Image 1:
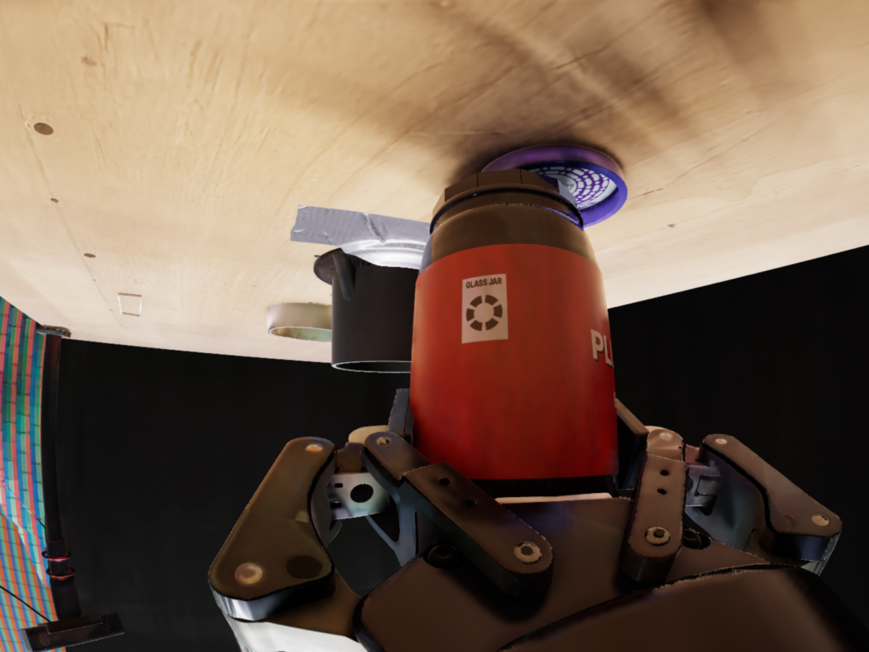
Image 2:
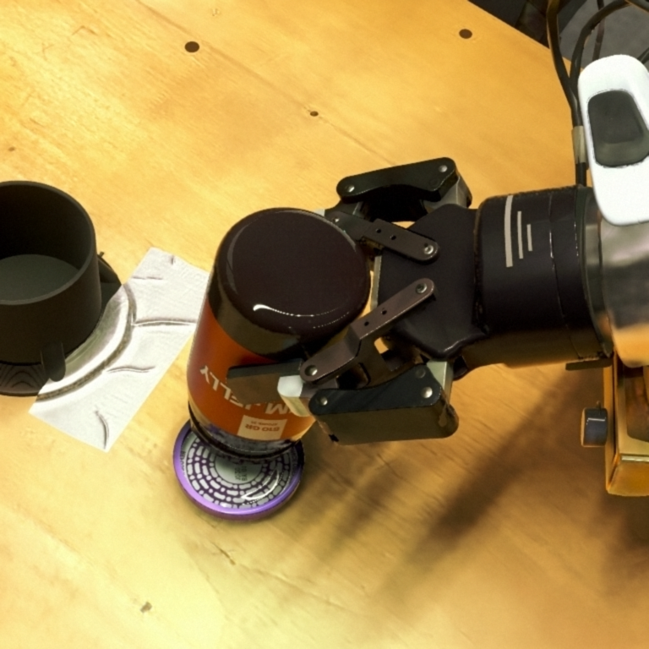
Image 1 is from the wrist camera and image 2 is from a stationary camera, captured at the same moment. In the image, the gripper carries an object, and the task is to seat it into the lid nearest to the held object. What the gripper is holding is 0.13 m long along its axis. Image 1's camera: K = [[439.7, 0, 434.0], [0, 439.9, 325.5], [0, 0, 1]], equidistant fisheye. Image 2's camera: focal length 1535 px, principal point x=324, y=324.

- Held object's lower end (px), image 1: x=505, y=212
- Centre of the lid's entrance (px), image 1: x=551, y=202
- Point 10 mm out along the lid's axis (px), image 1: x=553, y=223
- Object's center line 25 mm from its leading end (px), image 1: x=508, y=265
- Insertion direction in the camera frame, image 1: [-0.01, -0.98, 0.19]
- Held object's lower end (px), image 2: x=245, y=415
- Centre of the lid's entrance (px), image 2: x=239, y=456
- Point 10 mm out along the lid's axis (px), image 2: x=239, y=446
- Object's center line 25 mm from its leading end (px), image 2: x=254, y=389
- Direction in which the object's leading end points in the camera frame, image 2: [-0.22, 0.57, 0.80]
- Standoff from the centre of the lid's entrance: 0.0060 m
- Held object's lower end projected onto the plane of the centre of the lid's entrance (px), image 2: x=245, y=421
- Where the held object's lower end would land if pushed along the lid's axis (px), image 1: x=504, y=199
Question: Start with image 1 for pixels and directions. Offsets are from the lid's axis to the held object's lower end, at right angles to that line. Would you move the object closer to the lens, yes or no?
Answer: No
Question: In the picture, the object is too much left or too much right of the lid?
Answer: Too much left
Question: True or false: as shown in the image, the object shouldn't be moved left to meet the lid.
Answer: True
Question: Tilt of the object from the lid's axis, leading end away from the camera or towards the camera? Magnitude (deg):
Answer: 8° away
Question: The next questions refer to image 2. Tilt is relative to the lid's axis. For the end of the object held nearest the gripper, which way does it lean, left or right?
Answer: right
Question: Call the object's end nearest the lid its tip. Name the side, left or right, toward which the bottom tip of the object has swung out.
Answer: left
